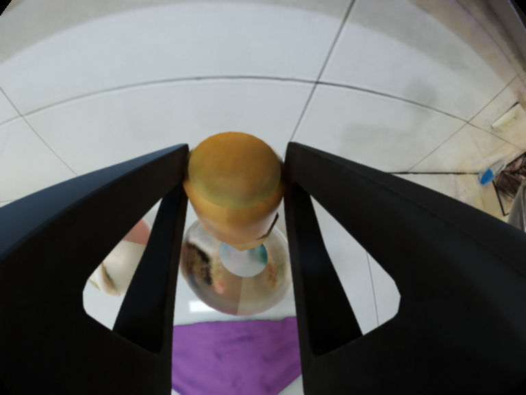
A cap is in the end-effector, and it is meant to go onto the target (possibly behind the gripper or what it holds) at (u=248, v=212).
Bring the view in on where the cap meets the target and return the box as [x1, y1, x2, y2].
[140, 120, 320, 300]
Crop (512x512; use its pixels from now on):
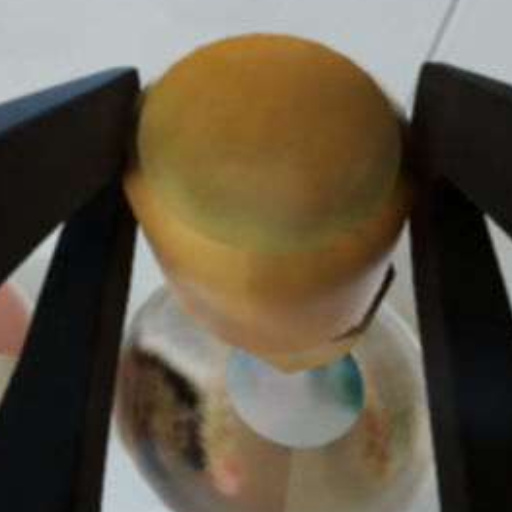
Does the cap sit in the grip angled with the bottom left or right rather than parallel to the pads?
left
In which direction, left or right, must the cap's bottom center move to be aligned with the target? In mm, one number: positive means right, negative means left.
+6
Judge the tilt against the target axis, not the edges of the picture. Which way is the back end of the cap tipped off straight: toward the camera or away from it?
The back end is tipped away from the camera.
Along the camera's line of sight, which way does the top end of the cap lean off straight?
Away from the camera
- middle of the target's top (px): [307, 262]
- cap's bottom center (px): [272, 242]
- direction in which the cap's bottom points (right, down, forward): [-0.15, 0.44, 0.88]
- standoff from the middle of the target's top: 8 mm
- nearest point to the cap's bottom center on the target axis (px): [312, 246]
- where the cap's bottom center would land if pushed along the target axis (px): [270, 259]
